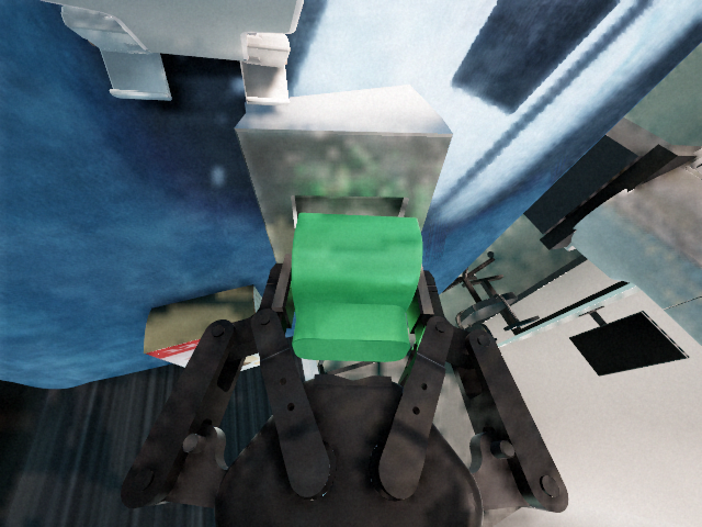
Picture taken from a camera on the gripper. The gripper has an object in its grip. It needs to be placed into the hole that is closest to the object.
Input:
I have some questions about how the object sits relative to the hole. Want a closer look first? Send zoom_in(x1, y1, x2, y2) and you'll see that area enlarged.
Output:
zoom_in(220, 100, 490, 370)
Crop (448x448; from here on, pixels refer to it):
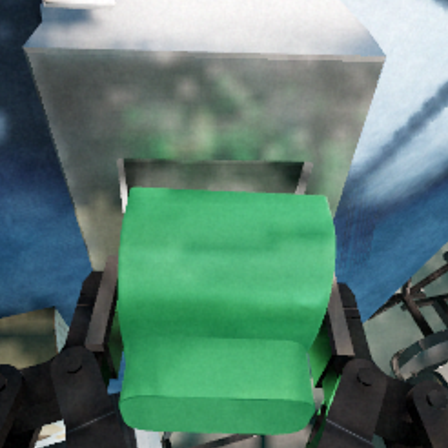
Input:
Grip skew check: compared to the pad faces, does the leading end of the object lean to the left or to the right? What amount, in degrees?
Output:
0°
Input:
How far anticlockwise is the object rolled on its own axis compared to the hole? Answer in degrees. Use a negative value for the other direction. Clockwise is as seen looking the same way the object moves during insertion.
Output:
-1
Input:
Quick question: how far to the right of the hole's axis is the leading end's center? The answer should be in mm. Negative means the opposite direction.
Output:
3.7
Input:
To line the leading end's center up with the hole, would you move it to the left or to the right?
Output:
Left
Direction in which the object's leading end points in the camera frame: [0.01, -0.76, 0.65]
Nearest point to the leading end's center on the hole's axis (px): [209, 246]
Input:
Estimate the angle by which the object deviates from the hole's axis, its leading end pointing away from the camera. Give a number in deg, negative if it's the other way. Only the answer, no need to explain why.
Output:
0
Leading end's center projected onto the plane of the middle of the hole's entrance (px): [219, 237]
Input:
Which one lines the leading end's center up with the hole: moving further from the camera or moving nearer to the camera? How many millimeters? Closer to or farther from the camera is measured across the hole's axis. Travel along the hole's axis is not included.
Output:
4.5 mm nearer
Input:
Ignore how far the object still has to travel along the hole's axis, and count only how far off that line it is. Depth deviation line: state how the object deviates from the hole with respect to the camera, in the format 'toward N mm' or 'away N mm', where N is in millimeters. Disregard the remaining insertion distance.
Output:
away 4.5 mm
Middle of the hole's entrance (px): [209, 229]
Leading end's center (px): [219, 254]
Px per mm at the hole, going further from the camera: 1.9
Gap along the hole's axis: 9.2 mm
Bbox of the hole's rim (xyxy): [107, 158, 313, 281]
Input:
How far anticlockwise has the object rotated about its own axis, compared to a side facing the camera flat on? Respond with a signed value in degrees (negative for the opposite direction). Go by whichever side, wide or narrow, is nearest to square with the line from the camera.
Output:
-3
